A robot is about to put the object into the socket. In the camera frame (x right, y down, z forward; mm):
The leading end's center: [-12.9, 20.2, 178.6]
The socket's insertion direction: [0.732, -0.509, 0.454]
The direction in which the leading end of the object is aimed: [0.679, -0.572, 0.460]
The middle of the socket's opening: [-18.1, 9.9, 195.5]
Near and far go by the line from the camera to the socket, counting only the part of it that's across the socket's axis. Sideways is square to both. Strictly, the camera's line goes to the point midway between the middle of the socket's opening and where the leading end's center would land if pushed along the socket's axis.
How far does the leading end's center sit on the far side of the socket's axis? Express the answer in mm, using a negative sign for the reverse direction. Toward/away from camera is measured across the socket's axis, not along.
-14.2

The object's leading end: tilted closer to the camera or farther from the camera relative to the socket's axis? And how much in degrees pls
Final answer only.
0°

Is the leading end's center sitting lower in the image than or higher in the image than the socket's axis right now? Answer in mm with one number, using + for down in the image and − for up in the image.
11.7

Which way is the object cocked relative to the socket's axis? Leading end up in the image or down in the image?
up
